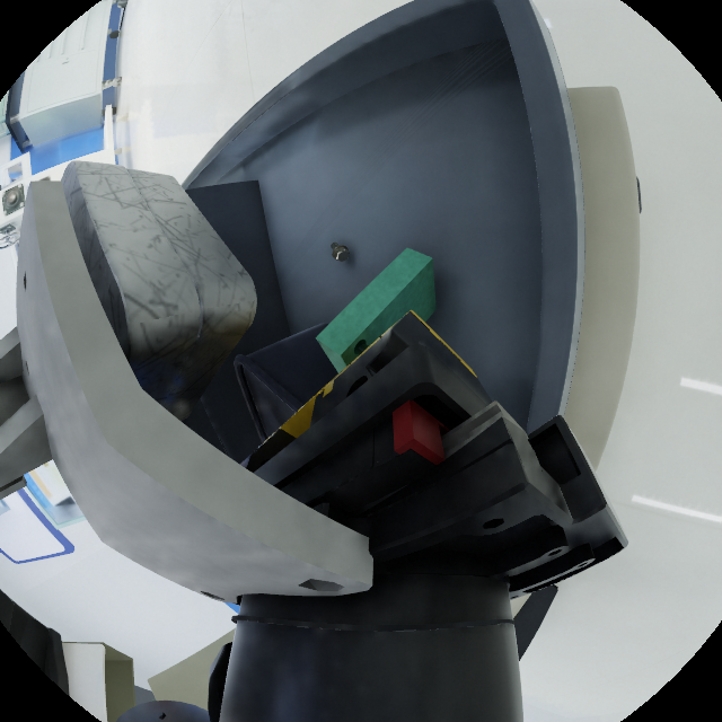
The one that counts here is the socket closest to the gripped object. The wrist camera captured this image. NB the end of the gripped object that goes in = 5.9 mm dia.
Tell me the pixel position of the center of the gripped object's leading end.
[362, 349]

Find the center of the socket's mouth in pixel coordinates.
[360, 347]

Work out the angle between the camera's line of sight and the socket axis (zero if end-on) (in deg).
60 degrees

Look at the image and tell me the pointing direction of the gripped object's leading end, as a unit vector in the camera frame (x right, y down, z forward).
[-0.63, -0.46, 0.63]

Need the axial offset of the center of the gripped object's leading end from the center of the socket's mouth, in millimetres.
1 mm

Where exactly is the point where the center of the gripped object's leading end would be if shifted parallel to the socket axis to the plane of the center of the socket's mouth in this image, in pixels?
[361, 348]

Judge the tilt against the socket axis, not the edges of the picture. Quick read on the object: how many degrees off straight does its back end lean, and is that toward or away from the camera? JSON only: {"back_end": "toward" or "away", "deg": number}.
{"back_end": "toward", "deg": 10}

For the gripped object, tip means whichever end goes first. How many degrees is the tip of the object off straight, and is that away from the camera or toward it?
10°, away from the camera

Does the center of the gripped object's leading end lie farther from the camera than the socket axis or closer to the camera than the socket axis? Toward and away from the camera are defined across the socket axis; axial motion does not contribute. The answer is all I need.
farther

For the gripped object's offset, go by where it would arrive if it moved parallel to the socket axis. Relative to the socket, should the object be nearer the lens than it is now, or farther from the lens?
Nearer
